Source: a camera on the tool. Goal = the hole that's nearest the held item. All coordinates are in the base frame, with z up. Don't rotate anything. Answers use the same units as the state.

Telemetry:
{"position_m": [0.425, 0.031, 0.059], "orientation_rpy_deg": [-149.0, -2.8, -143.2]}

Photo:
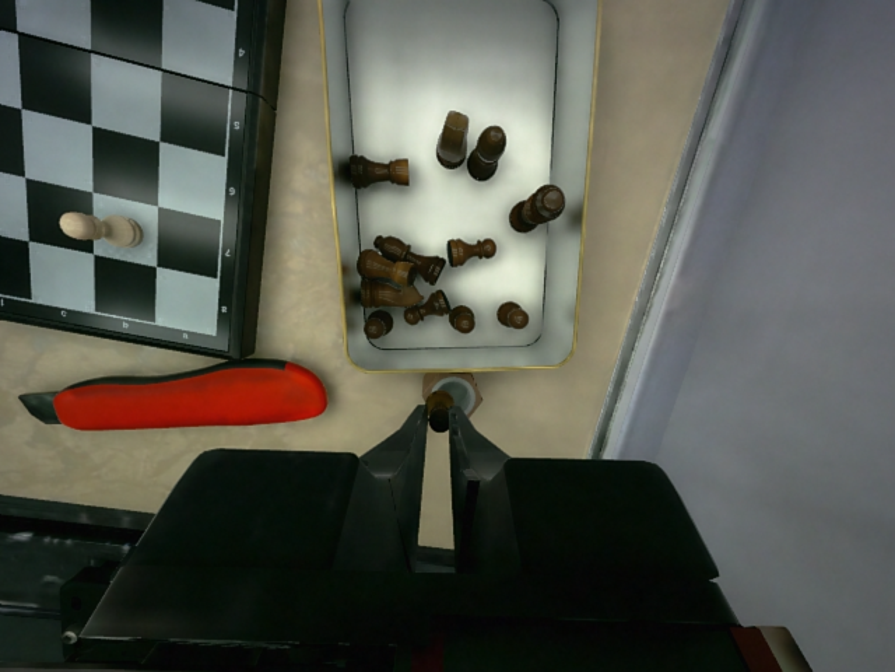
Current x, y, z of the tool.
[0.425, 0.031, 0.059]

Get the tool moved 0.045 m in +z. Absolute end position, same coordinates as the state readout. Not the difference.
[0.425, 0.031, 0.104]
